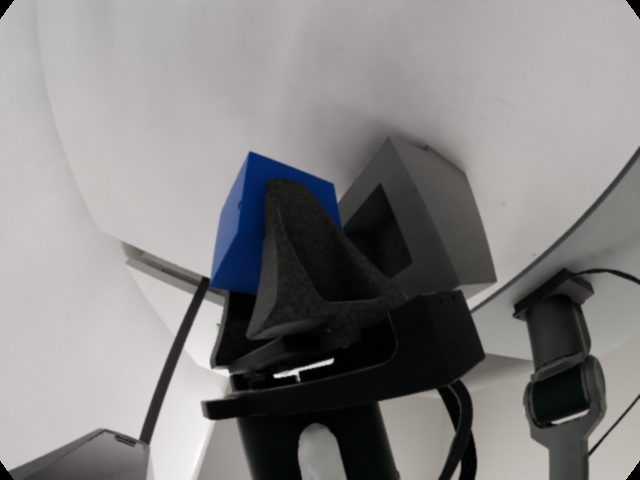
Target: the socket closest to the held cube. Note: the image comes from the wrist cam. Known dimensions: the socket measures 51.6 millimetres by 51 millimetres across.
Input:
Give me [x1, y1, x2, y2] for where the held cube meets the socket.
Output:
[150, 130, 490, 470]
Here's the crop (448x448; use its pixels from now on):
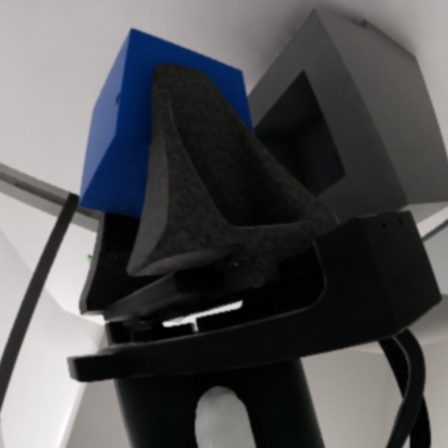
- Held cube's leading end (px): (218, 150)
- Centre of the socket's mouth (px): (288, 150)
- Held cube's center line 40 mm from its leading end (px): (125, 124)
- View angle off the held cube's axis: 62°
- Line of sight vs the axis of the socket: 53°
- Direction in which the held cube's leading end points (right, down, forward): [0.84, 0.25, 0.48]
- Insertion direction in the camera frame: [0.89, 0.08, 0.45]
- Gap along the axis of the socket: 30.7 mm
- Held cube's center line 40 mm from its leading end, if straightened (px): (121, 142)
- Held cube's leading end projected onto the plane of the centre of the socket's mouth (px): (278, 155)
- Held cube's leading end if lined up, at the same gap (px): (226, 145)
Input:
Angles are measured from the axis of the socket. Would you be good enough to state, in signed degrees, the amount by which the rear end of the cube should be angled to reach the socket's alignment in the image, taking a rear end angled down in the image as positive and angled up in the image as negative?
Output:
+10°
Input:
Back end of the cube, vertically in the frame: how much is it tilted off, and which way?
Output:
10°, up
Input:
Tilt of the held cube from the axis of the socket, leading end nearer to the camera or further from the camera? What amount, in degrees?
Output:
Further, 2°
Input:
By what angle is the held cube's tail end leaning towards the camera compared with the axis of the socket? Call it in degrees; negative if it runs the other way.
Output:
2
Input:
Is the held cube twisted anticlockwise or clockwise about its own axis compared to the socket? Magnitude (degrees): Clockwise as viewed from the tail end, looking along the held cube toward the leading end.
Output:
Anticlockwise, 1°
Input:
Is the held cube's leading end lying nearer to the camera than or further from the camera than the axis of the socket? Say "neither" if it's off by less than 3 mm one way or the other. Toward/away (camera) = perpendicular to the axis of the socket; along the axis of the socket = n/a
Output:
Further
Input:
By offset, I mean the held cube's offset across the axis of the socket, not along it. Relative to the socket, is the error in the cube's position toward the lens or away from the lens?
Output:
Away from the lens
